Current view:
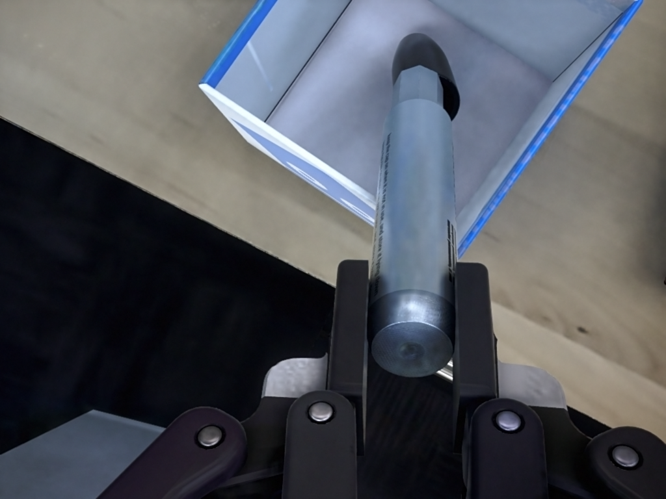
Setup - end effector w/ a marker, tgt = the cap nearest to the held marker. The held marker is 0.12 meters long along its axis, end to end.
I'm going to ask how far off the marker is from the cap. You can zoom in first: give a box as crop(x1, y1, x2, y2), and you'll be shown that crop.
crop(330, 10, 510, 190)
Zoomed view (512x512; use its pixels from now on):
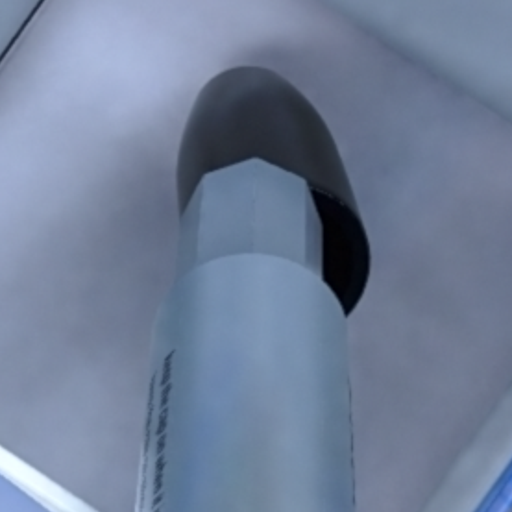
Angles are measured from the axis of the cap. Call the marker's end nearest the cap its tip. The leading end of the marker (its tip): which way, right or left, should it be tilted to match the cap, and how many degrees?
Left, 6°
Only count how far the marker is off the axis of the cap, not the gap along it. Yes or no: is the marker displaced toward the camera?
Yes
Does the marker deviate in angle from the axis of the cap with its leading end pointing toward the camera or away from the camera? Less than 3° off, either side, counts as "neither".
neither
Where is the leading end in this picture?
(250,222)
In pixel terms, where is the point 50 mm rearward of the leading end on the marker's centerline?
(242,461)
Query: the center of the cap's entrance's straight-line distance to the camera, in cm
26.6 cm
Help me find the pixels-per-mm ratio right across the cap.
8.4
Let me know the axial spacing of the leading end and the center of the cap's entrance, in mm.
4 mm
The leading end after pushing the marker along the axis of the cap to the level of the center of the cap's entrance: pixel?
(248,208)
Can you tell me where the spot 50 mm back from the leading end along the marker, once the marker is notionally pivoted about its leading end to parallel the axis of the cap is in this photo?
(293,435)
